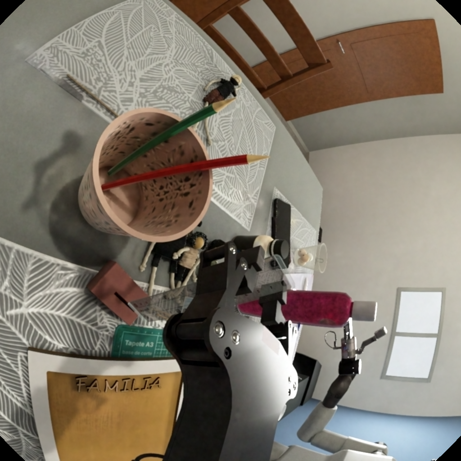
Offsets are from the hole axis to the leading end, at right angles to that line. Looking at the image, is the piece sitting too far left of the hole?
No
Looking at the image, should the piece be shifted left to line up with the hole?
Yes
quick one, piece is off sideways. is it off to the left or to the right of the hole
to the right
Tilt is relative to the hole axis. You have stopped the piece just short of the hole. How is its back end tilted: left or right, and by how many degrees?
Right, 12°
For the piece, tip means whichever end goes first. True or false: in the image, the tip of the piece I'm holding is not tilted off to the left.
False
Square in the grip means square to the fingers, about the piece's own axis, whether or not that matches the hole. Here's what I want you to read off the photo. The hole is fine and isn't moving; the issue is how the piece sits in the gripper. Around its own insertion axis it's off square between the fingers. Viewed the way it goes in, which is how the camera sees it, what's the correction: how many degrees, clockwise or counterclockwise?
8 degrees counterclockwise
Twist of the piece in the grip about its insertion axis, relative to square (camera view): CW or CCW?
CW
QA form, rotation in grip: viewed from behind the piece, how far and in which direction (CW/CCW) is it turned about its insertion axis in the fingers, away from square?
8° CW
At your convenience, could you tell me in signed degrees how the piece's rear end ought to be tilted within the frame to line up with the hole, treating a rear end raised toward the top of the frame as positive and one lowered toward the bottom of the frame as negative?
-21°
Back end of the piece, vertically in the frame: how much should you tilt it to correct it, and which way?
21°, down
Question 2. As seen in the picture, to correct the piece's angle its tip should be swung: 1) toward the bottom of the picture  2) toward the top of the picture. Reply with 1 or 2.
2
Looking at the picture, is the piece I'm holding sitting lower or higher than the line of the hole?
lower
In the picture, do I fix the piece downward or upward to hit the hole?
Fix it upward in the picture.
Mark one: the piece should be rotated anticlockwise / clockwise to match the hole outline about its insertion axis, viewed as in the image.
anticlockwise
